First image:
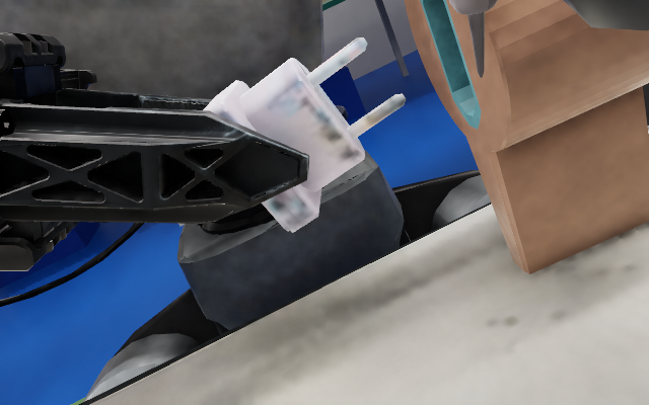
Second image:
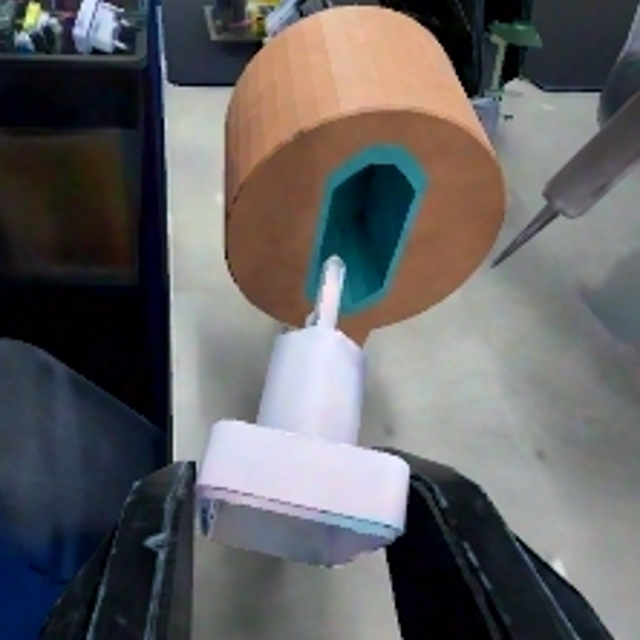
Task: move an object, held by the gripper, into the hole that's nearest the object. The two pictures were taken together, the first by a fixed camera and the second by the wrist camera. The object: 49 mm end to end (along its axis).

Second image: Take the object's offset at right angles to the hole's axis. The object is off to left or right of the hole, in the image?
Left

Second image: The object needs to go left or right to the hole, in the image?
Right

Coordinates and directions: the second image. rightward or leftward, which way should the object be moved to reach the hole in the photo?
rightward

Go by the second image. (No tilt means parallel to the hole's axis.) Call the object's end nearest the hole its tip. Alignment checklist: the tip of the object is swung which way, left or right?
right

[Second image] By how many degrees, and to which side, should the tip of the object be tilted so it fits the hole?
16° to the left

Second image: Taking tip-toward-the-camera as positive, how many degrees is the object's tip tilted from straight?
9 degrees

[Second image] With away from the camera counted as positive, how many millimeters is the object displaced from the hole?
-3.9 mm

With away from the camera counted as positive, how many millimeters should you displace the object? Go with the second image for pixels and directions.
3.9 mm
